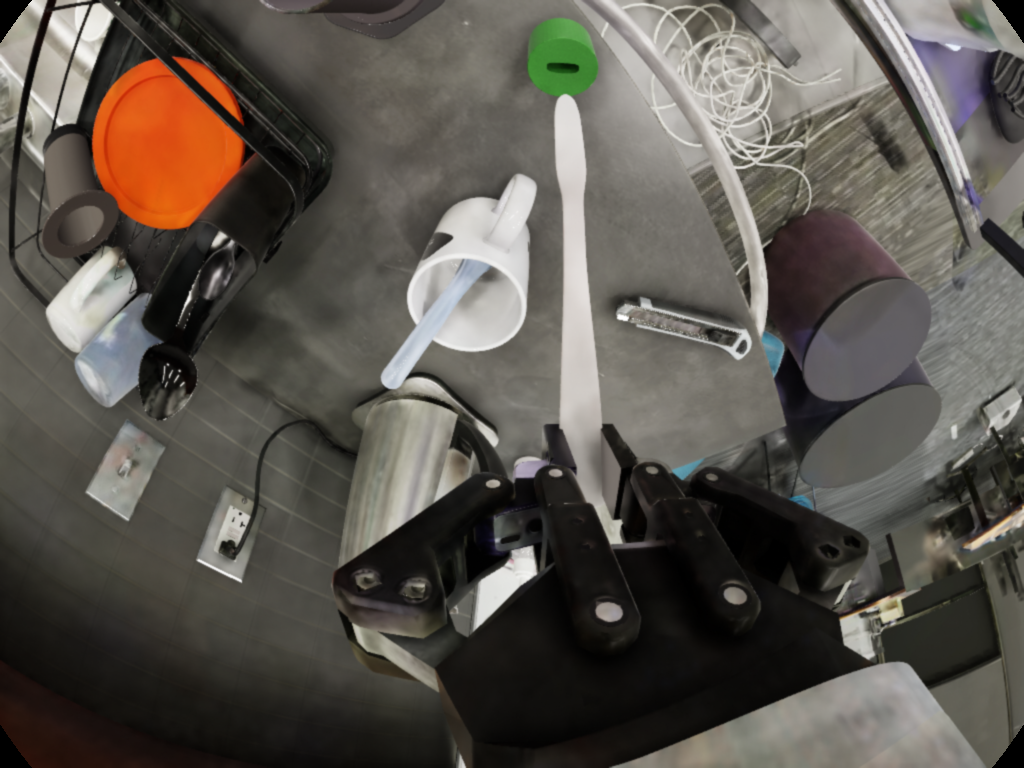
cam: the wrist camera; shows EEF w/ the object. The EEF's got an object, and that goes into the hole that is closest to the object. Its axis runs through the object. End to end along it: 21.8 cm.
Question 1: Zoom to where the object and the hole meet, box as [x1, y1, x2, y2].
[510, 60, 610, 160]
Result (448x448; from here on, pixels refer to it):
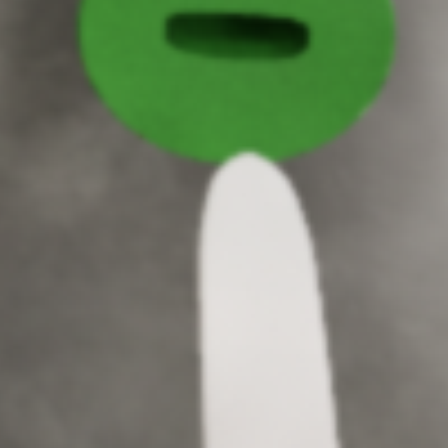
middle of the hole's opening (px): (236, 37)
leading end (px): (248, 158)
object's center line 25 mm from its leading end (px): (259, 276)
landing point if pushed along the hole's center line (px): (238, 62)
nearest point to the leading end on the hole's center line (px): (246, 131)
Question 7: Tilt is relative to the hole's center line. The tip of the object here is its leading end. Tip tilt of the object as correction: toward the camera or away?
As correction, the tip should be tilted 10.2° away from the camera.
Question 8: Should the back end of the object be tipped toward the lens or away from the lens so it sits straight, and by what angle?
Toward the lens, 10.2°
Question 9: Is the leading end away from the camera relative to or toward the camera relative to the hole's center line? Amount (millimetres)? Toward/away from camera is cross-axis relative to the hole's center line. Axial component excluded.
away, 4.3 mm
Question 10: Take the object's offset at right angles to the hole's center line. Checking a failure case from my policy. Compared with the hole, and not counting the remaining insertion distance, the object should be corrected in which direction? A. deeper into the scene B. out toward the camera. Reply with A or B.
B
